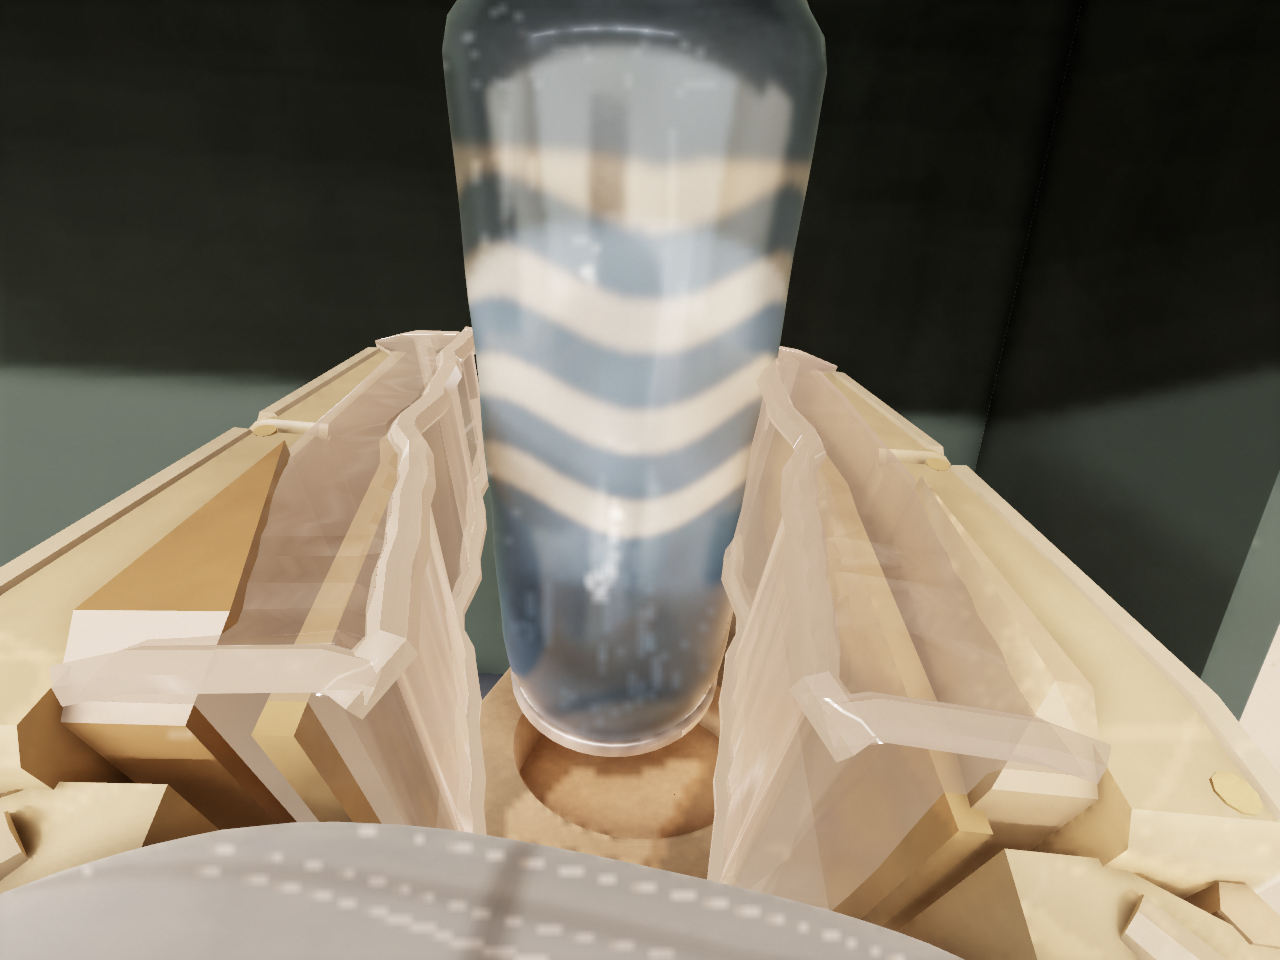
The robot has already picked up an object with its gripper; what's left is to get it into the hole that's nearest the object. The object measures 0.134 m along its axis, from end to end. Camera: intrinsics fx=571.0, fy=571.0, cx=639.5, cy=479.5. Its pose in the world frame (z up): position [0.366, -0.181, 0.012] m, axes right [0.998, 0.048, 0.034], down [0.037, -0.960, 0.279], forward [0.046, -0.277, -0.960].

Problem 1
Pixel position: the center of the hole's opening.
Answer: [637, 732]

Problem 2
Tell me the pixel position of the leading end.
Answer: [615, 664]

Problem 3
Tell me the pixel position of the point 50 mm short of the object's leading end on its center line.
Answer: [620, 497]

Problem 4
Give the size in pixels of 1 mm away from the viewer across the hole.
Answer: 3.1

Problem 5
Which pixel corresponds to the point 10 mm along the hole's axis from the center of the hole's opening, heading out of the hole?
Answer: [639, 695]

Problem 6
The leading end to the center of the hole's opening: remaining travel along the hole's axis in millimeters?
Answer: 7 mm

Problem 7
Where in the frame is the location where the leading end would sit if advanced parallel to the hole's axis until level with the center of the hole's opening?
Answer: [614, 687]

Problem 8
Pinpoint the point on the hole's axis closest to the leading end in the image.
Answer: [639, 707]

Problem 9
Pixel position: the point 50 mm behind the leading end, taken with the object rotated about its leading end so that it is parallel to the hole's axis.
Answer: [623, 474]

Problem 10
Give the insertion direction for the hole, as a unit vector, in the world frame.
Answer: [0.00, -1.00, 0.00]

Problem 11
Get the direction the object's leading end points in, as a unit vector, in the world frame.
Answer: [0.01, -0.97, -0.25]

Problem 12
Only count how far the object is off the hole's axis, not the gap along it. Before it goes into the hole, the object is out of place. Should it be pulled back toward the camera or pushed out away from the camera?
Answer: Pulled back

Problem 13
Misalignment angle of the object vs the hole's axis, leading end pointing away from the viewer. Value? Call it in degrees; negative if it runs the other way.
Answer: 14.5

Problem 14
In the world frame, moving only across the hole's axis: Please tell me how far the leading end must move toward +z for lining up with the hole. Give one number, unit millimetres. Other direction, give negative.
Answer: 16

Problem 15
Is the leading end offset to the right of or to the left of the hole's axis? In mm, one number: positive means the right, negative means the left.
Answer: -6

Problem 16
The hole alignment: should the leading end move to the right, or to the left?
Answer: right

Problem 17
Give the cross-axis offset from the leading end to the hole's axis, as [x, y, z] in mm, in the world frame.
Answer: [5.5, 0.0, 16.3]
